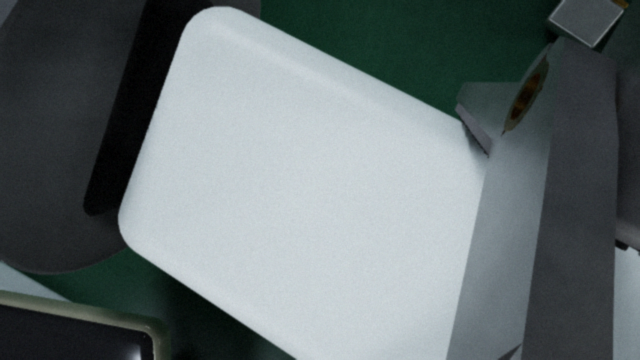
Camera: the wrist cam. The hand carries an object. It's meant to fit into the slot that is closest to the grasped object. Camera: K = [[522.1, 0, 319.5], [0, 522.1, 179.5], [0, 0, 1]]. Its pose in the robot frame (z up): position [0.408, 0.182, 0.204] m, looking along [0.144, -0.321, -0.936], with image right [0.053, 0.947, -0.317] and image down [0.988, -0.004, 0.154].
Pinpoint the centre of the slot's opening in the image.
(153, 105)
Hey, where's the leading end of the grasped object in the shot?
(174, 119)
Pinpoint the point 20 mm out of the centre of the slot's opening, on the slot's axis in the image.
(208, 135)
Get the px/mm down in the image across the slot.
3.4
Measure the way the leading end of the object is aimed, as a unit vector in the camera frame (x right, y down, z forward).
[-0.85, -0.48, 0.22]
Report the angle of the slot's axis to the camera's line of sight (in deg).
58°
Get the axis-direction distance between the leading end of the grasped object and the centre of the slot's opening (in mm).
12.6 mm
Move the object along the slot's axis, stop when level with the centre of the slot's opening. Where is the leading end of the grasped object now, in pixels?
(137, 99)
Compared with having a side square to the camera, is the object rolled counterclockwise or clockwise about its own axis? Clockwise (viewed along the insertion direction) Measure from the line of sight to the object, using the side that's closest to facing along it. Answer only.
Counterclockwise
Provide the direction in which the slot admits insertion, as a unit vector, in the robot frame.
[-0.48, -0.88, 0.00]
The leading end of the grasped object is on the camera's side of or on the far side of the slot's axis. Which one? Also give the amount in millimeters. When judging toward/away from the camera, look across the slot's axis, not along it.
Camera's side, 8.1 mm
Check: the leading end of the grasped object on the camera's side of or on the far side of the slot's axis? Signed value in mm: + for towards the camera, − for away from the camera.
8.1
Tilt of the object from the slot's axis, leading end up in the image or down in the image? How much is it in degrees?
Up, 1°
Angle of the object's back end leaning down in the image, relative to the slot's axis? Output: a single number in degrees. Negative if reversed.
1
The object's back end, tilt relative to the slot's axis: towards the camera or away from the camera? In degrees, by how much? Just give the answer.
0°
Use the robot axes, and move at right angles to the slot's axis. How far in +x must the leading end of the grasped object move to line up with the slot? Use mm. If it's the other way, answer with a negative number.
1.8
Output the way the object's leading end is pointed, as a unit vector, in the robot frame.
[-0.49, -0.87, -0.01]
